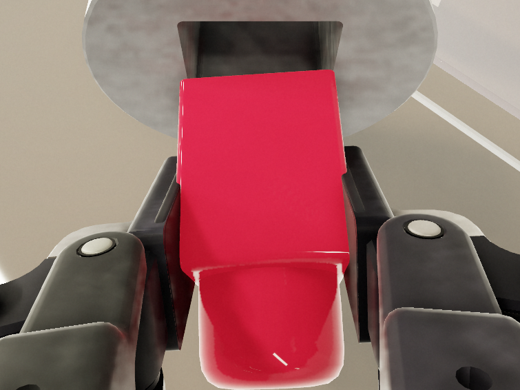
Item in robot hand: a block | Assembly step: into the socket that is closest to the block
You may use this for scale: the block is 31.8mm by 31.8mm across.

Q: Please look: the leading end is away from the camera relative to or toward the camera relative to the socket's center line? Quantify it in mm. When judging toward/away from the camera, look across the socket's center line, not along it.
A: Away, 6.2 mm
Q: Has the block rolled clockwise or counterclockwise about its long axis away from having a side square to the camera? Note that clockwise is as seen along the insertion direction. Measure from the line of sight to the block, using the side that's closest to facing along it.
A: Counterclockwise
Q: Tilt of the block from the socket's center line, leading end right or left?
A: Left
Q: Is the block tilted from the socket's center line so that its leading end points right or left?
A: Left
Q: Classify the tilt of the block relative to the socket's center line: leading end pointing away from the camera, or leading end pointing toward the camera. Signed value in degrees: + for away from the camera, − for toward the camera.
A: -5
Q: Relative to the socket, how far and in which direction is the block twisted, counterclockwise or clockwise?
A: It's twisted 4° counterclockwise.
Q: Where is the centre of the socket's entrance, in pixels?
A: (259, 72)
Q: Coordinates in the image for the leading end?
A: (260, 109)
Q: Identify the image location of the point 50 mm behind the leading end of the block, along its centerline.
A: (271, 346)
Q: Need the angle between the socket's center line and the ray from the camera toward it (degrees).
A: 53°
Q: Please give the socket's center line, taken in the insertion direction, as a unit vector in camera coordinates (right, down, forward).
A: [0.00, -0.85, 0.52]
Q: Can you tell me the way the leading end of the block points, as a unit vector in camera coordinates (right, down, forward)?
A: [-0.04, -0.90, 0.44]
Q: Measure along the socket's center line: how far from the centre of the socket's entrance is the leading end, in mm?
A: 6.1 mm
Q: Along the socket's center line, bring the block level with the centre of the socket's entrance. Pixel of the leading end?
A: (260, 88)
